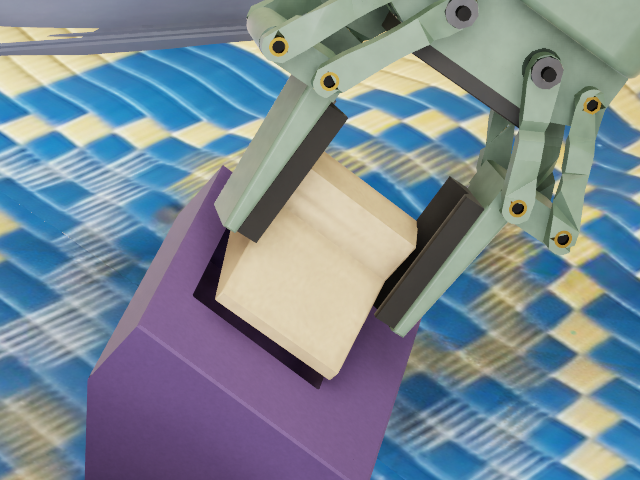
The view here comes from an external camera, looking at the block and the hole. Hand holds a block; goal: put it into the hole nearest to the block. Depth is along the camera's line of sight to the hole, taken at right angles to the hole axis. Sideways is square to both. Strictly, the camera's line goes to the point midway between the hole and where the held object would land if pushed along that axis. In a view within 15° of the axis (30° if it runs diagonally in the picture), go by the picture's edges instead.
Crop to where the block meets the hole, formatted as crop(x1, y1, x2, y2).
crop(90, 120, 450, 480)
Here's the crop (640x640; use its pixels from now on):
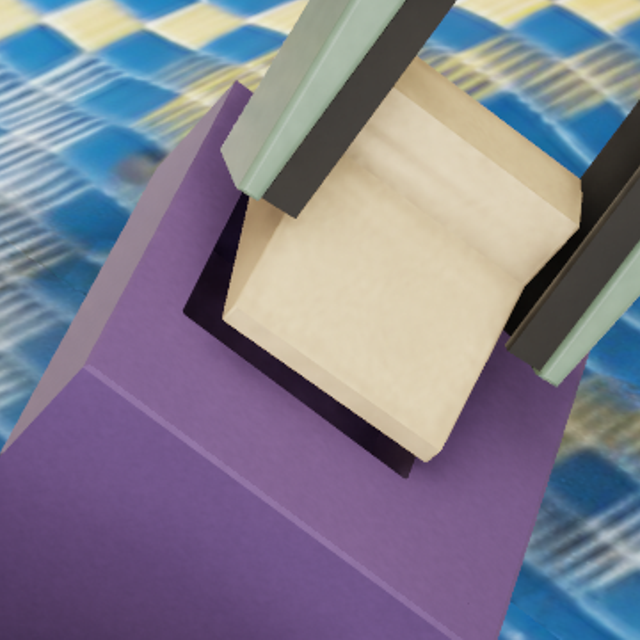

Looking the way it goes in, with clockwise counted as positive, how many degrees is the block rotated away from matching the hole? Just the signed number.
-8

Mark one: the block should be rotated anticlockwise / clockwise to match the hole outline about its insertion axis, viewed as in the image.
clockwise
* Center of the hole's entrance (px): (330, 316)

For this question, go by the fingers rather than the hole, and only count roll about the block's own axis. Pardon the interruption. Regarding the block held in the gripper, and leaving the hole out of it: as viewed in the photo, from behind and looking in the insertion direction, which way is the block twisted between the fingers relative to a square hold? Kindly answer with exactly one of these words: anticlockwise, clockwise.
clockwise
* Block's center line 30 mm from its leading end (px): (445, 215)
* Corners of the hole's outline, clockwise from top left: (257, 161), (467, 320), (406, 480), (181, 312)

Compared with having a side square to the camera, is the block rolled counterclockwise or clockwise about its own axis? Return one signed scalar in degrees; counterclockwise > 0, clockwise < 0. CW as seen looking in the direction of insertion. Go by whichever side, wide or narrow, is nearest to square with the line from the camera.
23
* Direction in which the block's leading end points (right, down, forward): [-0.64, 0.58, 0.50]
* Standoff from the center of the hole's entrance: 2.8 mm

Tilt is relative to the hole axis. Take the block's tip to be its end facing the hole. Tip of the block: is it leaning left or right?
Left.

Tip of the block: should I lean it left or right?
Right.
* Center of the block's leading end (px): (340, 309)

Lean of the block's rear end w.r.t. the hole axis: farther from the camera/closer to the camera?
Farther

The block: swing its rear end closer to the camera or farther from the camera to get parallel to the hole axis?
Closer
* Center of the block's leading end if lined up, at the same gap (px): (338, 307)
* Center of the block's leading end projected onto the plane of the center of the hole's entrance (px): (331, 318)
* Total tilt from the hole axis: 5 degrees
